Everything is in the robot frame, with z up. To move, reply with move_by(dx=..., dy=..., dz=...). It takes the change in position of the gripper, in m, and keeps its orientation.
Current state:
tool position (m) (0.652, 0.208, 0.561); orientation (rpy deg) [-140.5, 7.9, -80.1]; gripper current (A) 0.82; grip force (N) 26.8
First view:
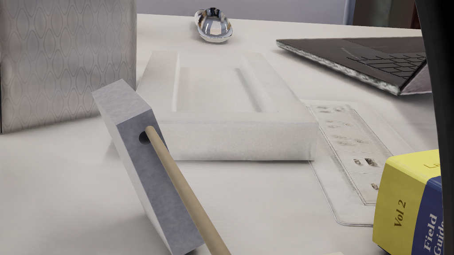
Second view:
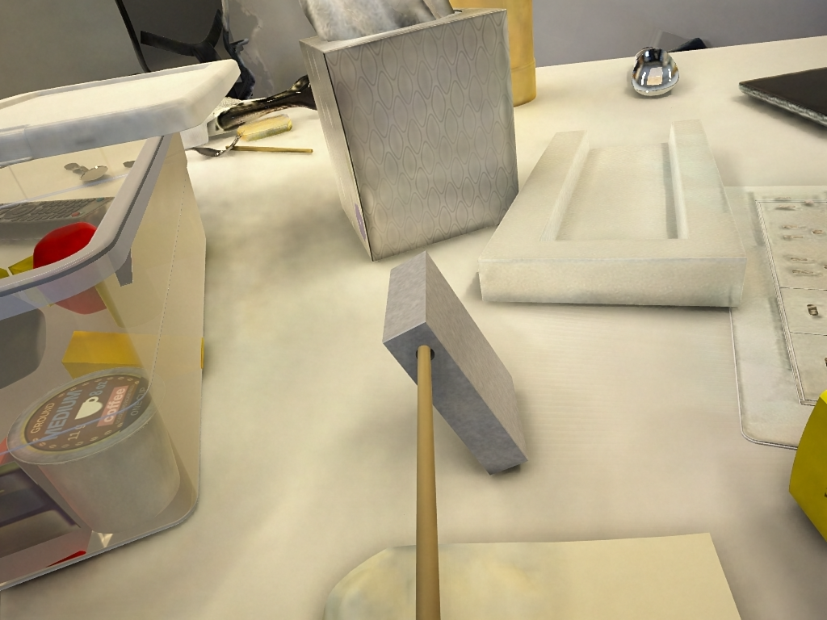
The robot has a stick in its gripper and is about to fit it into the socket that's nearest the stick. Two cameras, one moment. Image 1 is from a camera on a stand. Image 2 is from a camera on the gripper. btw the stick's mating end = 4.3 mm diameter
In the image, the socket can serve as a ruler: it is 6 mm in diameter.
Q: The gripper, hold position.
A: move_by(dx=0.000, dy=0.000, dz=0.000)
